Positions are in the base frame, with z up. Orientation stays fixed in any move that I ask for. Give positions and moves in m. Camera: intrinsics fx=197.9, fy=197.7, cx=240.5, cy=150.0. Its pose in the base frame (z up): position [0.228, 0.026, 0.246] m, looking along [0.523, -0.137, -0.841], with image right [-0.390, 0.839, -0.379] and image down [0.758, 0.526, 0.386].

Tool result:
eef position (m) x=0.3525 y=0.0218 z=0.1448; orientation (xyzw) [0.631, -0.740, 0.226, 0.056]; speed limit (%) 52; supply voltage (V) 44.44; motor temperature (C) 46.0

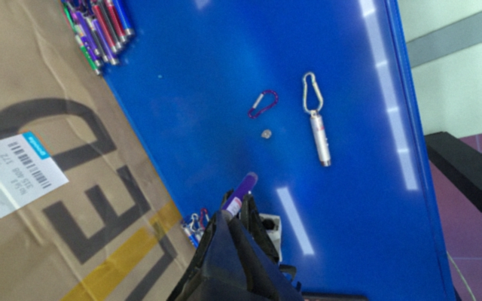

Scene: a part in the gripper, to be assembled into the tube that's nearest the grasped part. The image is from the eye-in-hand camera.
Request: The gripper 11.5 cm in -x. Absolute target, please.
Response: x=0.2375 y=0.0218 z=0.1448
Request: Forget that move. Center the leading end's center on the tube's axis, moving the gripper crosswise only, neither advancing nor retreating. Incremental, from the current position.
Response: x=-0.0002 y=0.0001 z=0.0000
